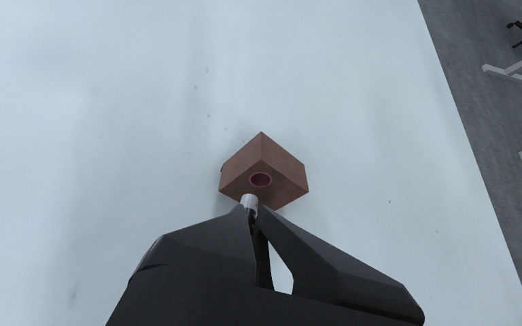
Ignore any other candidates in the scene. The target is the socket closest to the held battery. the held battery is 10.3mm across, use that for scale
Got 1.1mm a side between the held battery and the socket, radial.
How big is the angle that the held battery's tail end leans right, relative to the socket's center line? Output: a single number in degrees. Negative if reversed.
-5.8

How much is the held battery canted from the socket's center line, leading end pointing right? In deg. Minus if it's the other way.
+5.8

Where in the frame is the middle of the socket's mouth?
(260, 179)

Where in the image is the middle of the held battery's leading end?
(250, 197)

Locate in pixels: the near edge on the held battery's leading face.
(250, 192)

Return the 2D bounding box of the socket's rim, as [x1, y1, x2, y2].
[250, 173, 270, 186]

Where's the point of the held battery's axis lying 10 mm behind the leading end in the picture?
(247, 211)

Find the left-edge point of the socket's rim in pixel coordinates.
(250, 179)

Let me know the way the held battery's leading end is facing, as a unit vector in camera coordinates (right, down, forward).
[0.11, -0.69, 0.72]

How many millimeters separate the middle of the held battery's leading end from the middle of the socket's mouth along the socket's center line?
13.1 mm

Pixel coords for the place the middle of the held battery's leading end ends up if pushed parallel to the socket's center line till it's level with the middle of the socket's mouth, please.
(251, 181)
